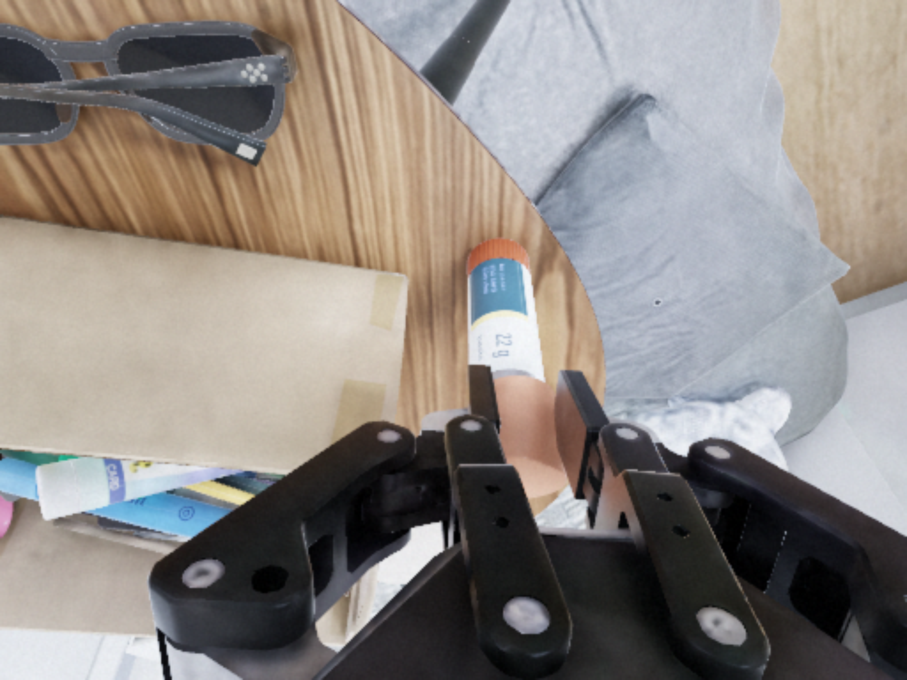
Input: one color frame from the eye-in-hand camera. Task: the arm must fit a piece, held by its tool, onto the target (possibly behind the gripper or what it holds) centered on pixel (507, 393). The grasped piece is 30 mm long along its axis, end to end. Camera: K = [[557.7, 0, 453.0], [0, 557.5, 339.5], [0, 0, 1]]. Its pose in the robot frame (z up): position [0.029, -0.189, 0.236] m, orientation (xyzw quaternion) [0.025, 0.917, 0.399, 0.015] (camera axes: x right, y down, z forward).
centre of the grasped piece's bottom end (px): (514, 400)
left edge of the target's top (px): (469, 395)
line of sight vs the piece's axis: 54°
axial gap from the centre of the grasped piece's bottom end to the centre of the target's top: 8.4 mm
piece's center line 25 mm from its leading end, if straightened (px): (519, 467)
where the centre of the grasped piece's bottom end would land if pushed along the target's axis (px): (512, 381)
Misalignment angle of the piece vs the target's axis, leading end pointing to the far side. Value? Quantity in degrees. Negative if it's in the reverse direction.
0
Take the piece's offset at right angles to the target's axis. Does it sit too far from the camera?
No.
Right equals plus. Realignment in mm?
-2.1 mm
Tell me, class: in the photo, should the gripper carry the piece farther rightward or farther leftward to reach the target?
It should carry it farther leftward.
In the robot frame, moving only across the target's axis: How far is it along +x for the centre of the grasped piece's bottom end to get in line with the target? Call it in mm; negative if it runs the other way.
1.7
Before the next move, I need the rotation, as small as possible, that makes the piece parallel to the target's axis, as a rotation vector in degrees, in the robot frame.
[0, -1, 0]
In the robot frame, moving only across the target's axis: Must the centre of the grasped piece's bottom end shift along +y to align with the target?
yes
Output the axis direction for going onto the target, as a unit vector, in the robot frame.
[0.00, 0.00, -1.00]
